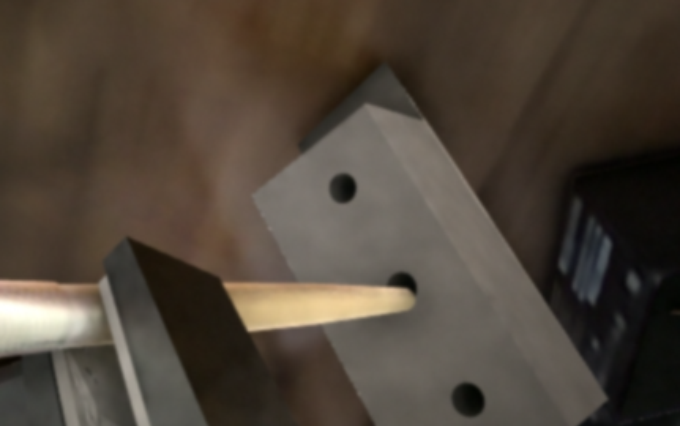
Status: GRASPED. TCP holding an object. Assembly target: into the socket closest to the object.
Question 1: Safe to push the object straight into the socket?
Not yet. Swing the object's rear end 6° away from the camera, pivoting on its leading end. Shift the object 2.9 mm up in the image and 3.9 mm away from the camera. Then guide it straight in.
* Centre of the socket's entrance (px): (401, 288)
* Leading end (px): (407, 299)
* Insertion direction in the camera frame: [0.56, 0.07, 0.83]
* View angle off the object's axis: 18°
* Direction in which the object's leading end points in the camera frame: [0.47, 0.12, 0.87]
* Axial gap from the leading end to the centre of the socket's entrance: 6.8 mm
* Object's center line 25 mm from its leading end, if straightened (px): (362, 306)
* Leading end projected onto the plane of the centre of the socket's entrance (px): (417, 297)
